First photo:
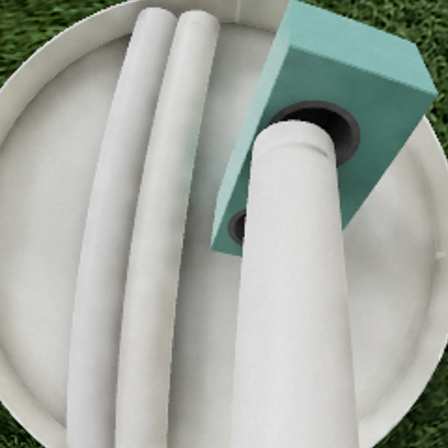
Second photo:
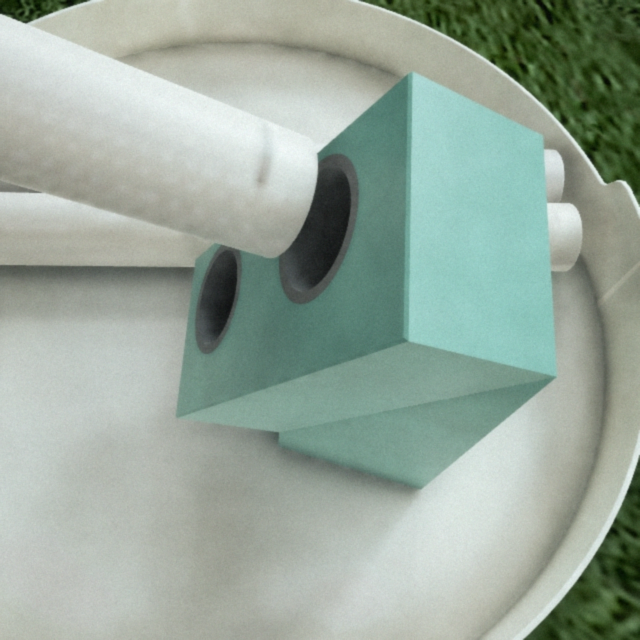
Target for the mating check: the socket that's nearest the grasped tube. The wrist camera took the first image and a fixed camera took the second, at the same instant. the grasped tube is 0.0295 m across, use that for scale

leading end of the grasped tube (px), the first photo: [293, 151]
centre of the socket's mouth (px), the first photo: [312, 139]
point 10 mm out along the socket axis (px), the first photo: [313, 157]
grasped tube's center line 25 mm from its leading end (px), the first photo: [293, 204]
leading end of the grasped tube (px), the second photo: [286, 198]
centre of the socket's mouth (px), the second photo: [315, 229]
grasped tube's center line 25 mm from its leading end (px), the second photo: [185, 163]
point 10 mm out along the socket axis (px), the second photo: [277, 217]
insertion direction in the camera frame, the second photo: [0.85, 0.21, 0.48]
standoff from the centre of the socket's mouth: 7.0 mm
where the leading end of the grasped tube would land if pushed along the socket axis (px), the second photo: [312, 206]
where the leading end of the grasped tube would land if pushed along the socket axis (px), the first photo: [293, 139]

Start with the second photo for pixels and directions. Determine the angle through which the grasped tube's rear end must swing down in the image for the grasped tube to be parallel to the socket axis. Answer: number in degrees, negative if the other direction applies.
0

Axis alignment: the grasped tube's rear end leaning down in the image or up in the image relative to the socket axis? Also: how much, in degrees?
0°

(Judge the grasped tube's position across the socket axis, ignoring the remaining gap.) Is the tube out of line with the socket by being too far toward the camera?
No

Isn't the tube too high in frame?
Yes
